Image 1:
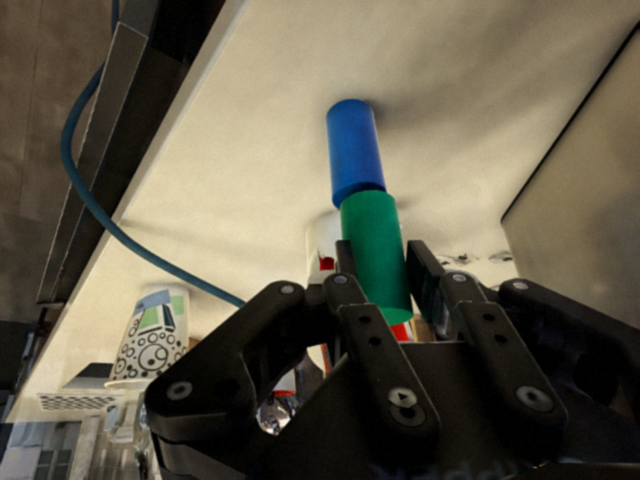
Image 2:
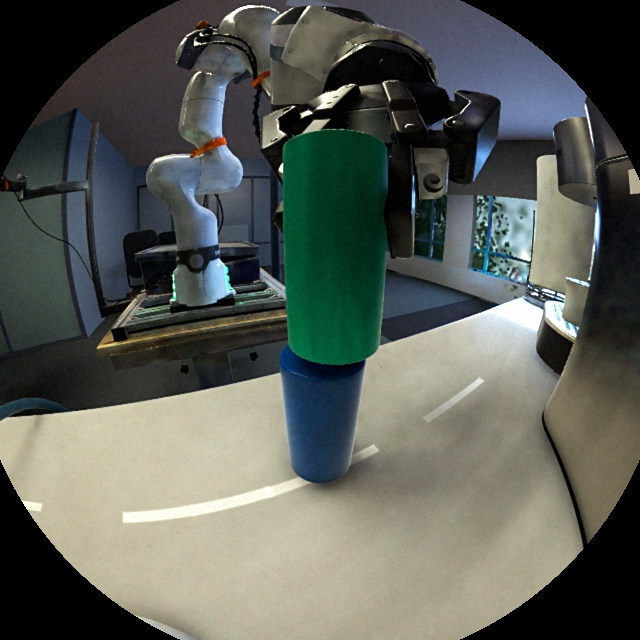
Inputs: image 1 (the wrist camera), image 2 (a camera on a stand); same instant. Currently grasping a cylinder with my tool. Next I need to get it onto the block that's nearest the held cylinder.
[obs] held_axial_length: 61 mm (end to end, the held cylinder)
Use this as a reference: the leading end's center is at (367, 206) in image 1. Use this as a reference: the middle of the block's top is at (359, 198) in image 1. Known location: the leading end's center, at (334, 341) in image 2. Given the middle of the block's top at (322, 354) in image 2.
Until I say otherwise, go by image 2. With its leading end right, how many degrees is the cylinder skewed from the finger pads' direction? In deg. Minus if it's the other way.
-1

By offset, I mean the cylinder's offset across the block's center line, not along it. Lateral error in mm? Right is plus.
3.7 mm

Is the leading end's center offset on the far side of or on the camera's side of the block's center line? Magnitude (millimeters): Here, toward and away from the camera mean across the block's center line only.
camera's side, 0.9 mm

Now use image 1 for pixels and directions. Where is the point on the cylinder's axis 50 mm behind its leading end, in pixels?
(377, 296)

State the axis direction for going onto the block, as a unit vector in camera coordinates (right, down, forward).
[-0.05, -0.88, 0.47]

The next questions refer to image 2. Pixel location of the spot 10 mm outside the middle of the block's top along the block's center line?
(323, 327)

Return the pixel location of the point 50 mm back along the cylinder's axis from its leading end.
(335, 181)

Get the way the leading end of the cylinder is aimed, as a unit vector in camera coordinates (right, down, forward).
[0.01, 0.93, 0.36]

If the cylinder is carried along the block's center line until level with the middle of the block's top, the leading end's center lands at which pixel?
(333, 355)

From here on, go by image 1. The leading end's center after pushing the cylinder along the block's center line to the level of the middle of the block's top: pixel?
(366, 198)

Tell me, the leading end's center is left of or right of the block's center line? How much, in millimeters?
right, 3.8 mm

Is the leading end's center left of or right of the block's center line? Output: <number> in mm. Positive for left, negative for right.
-3.8
